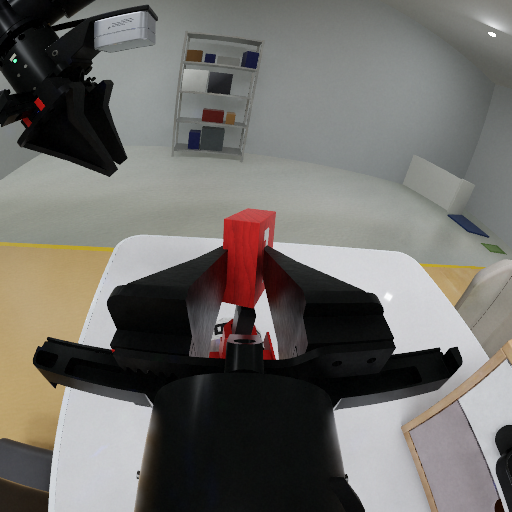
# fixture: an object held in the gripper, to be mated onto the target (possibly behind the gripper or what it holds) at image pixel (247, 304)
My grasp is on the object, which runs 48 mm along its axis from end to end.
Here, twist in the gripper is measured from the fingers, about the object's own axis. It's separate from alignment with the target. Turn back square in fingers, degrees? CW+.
-17°
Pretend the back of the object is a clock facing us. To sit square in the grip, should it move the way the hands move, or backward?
It should move backward, 17°.
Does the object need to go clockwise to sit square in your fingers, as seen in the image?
No
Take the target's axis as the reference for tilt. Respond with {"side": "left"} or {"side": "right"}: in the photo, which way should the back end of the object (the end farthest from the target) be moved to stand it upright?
{"side": "right"}
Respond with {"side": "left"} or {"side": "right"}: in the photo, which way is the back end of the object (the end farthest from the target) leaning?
{"side": "left"}
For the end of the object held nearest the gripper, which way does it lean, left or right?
left
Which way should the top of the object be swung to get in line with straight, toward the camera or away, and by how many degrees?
Toward the camera, 16°
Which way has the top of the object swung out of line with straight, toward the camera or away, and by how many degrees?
Away from the camera, 16°
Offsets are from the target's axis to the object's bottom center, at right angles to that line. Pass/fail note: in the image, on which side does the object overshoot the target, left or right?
Left
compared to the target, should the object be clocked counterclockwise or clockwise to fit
counterclockwise
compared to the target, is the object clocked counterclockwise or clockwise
clockwise
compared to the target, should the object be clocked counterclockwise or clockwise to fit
counterclockwise
